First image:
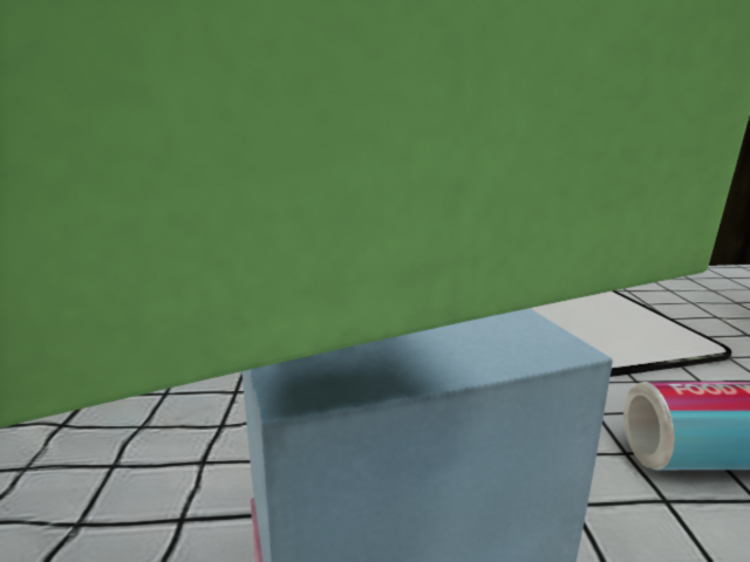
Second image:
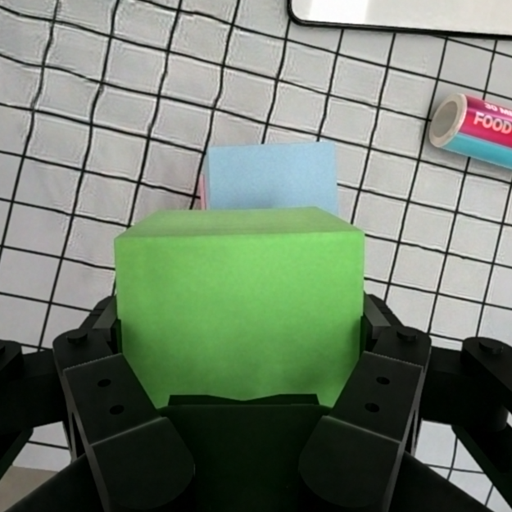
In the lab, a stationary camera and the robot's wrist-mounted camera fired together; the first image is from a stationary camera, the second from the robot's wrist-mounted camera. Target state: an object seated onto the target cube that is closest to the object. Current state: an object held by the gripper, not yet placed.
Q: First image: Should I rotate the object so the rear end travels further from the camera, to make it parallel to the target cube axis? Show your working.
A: If it were straight, the object would be seen about 77° from end-on
It's seen about 70° from end-on
Its rear end leans 77 - 70 = 7° nearer to the camera, so its leading end points further from the camera
Answer: yes
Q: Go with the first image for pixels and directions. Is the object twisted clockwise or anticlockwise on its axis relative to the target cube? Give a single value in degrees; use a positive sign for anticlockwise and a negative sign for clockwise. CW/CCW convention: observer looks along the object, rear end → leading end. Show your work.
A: Across its leading end, its midline runs from [32, 267] to [523, 191]
Matched to the target cube, that would run from [29, 271] to [519, 189]
So it's rolled about 2° clockwise
Answer: -2
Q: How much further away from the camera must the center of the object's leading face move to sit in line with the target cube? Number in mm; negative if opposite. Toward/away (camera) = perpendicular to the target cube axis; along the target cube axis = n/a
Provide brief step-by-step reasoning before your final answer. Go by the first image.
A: Leading end at [306, 224], target cube at [390, 313]
Gap along the axis ≈ 30.7 mm
Pushed straight on, it lands at [313, 403]
Its miss has a component of 87.0 px nearer to the camera
Scale that way ≈ 2.24 px/mm
Offset = 87.0 / 2.24 = 38.8 mm
Answer: 38.8
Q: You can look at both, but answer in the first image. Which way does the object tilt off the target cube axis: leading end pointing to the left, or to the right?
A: right
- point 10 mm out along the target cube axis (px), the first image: [391, 274]
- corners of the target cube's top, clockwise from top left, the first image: [229, 281], [453, 259], [620, 359], [258, 426]
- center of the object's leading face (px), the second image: [238, 283]
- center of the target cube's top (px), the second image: [275, 209]
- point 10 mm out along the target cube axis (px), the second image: [279, 209]
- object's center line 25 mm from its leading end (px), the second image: [239, 300]
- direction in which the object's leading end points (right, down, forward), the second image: [-0.02, -0.15, 0.99]
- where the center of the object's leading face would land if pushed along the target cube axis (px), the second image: [231, 273]
